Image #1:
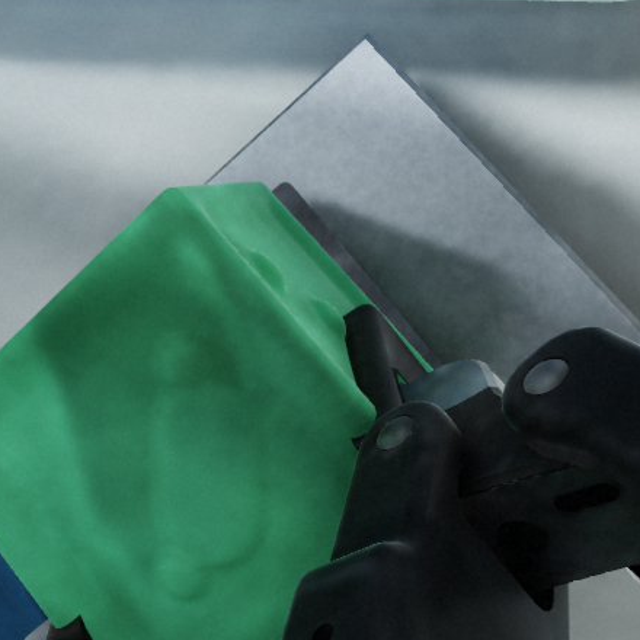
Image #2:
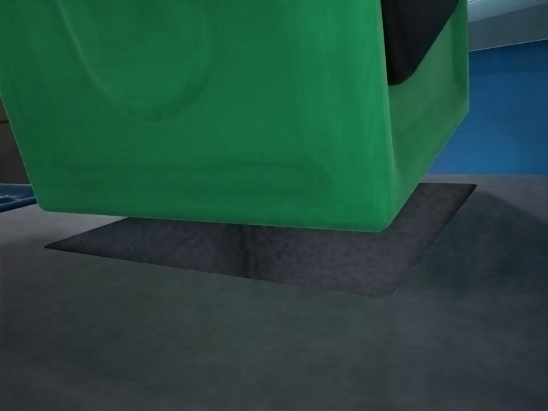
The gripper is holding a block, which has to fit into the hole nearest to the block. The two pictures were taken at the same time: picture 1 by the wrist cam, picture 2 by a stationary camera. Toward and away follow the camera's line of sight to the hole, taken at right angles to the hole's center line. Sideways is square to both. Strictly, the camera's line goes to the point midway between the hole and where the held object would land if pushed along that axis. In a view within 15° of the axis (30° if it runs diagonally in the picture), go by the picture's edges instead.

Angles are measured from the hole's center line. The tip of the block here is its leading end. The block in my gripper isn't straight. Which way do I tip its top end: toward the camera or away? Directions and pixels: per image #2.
Away from the camera.
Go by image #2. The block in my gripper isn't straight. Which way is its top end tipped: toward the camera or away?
Toward the camera.
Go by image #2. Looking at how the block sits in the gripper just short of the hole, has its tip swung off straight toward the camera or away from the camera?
Its tip has swung 7° away from the camera.
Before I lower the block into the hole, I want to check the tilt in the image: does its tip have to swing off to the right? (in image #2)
No
